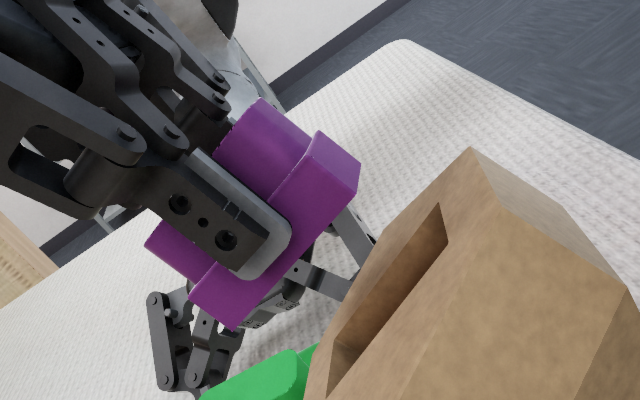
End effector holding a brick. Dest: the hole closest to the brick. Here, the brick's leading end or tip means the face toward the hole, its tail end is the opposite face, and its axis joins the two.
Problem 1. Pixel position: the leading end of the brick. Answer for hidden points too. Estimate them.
(297, 246)

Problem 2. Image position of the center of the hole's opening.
(383, 298)

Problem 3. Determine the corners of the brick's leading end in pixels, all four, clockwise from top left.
(361, 162), (356, 194), (231, 332), (252, 286)

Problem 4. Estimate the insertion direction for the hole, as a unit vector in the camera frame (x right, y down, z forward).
[0.85, 0.52, 0.10]

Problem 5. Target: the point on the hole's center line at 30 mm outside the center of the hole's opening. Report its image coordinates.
(306, 251)

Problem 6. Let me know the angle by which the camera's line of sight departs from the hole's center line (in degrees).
75°

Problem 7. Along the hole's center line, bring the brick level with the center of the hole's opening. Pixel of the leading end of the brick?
(383, 298)

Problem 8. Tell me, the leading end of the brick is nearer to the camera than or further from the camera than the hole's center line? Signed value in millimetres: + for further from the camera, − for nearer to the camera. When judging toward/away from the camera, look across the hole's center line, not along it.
0

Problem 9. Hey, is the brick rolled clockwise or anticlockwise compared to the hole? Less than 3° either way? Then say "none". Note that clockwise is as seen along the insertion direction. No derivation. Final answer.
none

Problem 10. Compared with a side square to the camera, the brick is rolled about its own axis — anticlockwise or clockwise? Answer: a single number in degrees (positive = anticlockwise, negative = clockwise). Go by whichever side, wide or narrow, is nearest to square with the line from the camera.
-25

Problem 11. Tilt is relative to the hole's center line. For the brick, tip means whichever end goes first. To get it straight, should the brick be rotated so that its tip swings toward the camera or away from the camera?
Toward the camera

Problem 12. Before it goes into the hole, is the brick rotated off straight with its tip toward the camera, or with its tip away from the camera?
It's rotated with its tip away from the camera.

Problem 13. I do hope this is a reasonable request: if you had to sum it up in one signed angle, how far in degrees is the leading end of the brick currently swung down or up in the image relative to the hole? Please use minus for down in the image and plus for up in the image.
-6°

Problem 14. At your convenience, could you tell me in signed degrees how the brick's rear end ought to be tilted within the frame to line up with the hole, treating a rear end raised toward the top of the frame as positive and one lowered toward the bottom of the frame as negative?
-6°

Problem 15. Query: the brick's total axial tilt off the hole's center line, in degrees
7°
